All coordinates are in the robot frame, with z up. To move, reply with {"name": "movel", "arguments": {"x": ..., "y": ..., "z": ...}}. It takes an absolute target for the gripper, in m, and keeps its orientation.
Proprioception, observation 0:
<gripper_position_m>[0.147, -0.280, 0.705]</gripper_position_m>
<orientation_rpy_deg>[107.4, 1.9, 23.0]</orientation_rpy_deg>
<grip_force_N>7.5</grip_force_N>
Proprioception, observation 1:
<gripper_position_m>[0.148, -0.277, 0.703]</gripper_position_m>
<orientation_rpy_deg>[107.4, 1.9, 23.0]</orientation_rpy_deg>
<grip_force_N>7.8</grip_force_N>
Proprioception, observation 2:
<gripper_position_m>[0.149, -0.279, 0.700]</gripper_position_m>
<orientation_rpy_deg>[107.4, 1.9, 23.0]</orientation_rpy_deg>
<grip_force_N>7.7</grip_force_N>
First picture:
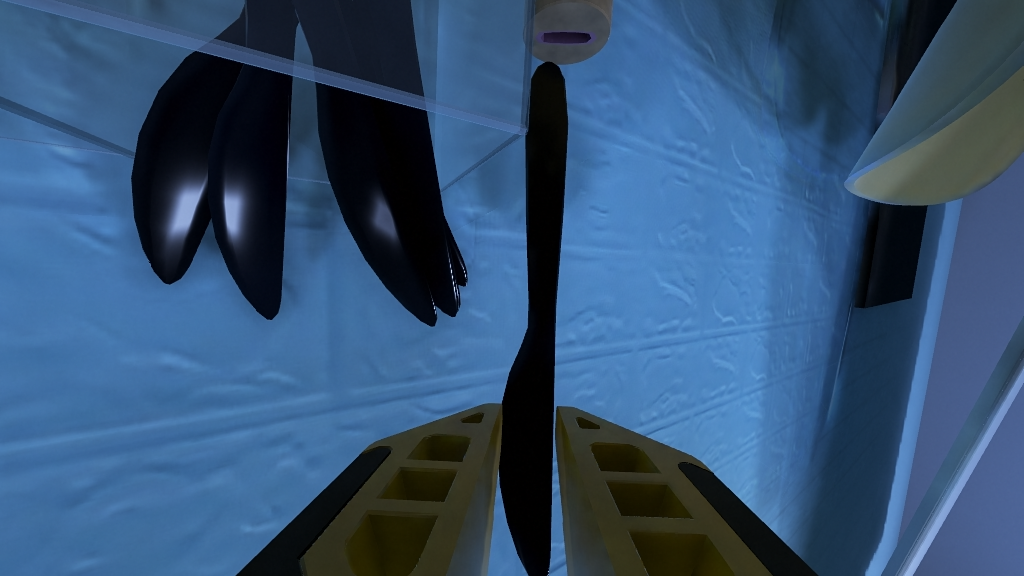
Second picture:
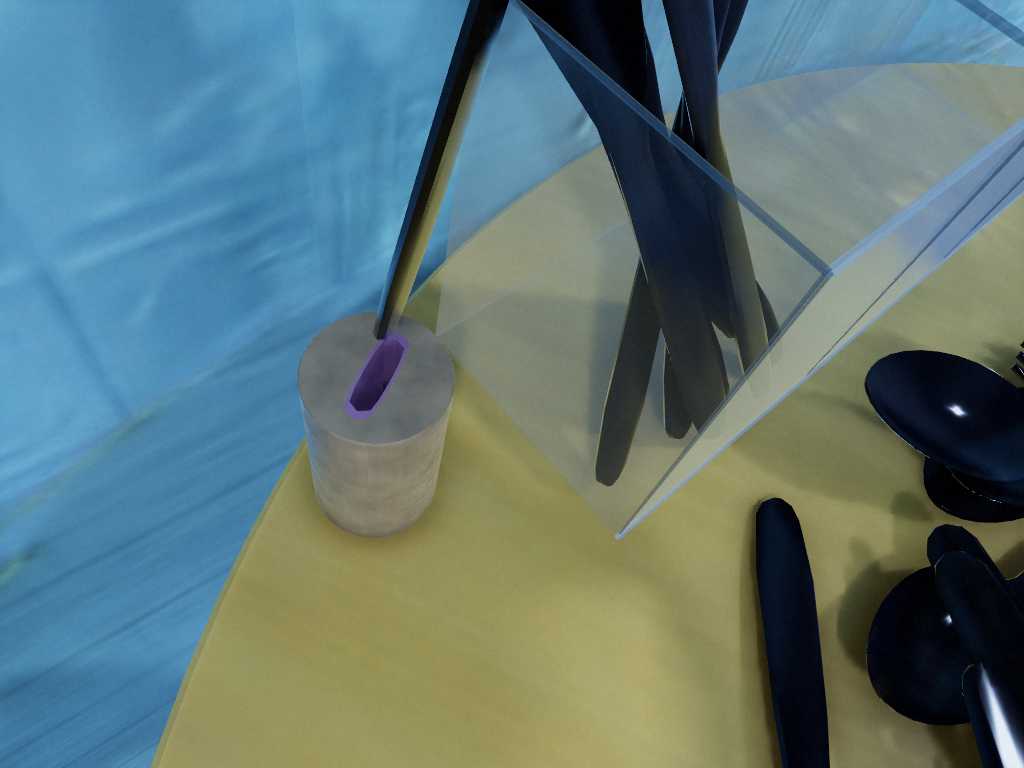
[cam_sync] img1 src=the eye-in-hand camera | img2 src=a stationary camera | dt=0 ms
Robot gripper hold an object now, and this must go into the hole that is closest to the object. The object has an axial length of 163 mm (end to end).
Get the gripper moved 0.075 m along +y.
{"name": "movel", "arguments": {"x": 0.149, "y": -0.204, "z": 0.700}}
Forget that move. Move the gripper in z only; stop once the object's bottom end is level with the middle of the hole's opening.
{"name": "movel", "arguments": {"x": 0.149, "y": -0.279, "z": 0.692}}
